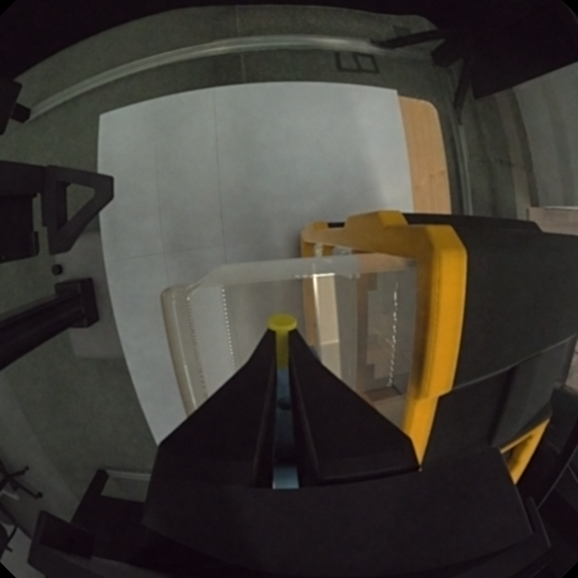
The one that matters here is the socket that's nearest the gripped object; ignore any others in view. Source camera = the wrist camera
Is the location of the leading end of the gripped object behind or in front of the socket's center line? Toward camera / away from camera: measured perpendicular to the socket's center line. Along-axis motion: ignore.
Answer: In front
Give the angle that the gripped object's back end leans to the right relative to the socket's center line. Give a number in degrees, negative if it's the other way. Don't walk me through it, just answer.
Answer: 4
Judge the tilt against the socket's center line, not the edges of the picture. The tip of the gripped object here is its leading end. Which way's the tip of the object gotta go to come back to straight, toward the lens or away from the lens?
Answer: Toward
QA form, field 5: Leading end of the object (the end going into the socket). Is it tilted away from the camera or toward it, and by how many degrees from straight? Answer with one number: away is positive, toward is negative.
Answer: 10°
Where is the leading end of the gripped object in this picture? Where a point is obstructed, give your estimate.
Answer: (280, 366)
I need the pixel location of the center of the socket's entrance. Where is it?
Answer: (288, 403)
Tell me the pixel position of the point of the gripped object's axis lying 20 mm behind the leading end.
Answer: (281, 328)
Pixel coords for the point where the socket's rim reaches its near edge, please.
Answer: (288, 410)
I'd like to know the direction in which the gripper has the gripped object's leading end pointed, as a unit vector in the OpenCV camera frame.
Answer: [-0.03, 0.93, 0.37]
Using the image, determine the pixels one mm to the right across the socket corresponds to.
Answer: 2.1
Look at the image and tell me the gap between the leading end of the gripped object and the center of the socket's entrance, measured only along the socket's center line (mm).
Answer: 21 mm
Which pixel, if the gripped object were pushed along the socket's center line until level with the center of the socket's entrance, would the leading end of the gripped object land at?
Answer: (283, 405)
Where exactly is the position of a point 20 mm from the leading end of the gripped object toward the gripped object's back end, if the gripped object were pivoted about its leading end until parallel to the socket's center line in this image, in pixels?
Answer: (278, 325)
